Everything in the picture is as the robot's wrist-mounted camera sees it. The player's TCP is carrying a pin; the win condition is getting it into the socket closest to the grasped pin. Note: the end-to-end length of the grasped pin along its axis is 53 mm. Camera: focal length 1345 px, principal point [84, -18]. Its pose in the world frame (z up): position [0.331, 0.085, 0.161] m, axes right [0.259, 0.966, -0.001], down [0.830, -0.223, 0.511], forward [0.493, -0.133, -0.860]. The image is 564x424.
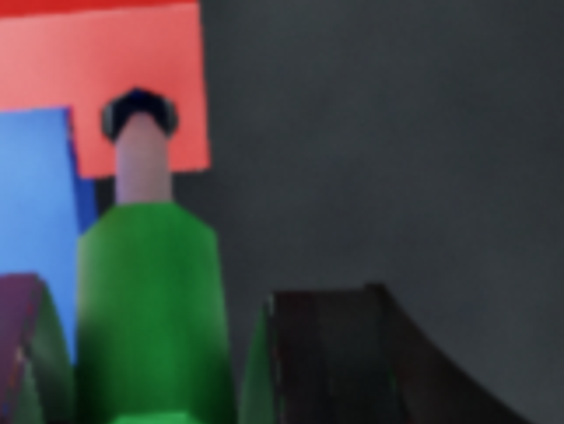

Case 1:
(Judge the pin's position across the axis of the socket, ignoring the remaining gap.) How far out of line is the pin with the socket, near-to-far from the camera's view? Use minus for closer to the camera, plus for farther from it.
-1.7 mm

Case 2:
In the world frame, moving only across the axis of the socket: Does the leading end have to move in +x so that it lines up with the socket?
yes

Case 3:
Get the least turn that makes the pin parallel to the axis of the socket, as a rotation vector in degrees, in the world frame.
[0, 3, 0]

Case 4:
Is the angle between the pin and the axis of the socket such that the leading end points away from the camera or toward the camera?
away

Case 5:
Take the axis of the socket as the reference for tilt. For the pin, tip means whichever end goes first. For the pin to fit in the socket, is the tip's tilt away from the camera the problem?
Yes

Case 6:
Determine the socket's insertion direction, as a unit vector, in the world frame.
[0.00, 0.00, -1.00]

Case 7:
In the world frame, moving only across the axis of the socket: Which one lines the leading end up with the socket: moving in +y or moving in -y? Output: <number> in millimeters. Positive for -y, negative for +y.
0.5

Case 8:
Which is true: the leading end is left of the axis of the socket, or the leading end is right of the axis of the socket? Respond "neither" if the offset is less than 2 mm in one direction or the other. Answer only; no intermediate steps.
neither

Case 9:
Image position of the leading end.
[140, 121]

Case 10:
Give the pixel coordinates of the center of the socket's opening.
[139, 122]

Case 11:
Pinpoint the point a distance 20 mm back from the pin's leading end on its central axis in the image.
[146, 228]

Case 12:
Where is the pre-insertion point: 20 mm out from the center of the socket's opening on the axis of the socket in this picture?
[145, 234]

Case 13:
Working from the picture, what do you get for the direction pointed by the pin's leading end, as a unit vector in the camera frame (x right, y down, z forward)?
[0.01, -0.47, 0.88]

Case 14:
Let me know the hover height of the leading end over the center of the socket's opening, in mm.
2.0

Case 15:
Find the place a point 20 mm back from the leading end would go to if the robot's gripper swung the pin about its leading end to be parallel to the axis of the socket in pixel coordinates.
[147, 235]

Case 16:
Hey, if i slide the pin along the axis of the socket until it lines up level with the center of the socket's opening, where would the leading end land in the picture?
[140, 111]

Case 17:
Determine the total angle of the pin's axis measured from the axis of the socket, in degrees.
2.8
